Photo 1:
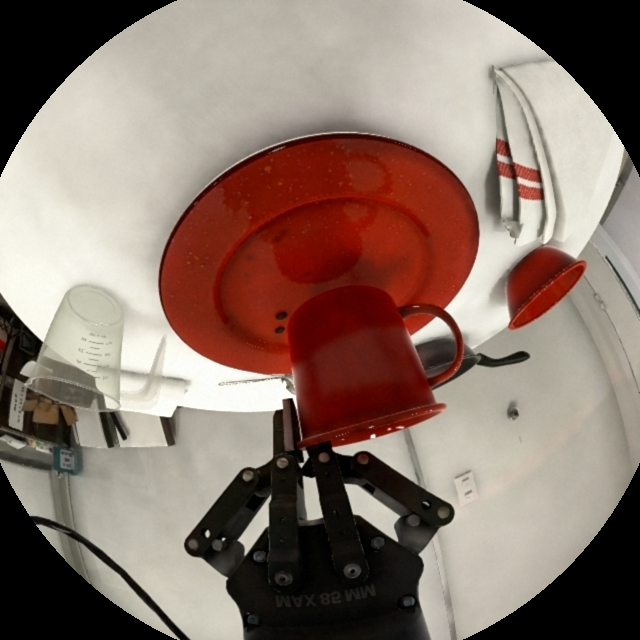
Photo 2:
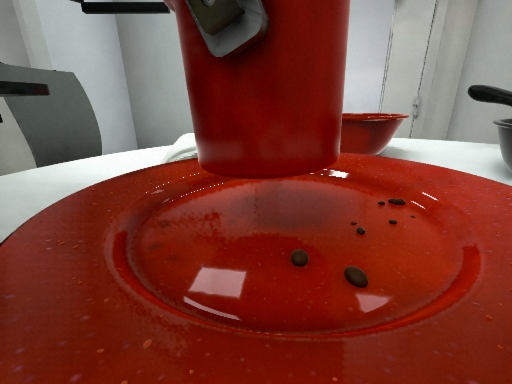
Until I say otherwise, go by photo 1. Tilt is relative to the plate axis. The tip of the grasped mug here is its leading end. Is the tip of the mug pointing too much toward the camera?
No
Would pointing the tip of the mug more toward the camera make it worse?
No
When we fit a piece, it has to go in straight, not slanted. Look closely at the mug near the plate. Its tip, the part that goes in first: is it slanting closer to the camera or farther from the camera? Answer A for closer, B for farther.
B
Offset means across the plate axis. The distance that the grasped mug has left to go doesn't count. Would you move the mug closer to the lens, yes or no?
No
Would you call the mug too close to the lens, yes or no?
Yes
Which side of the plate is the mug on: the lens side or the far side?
the lens side
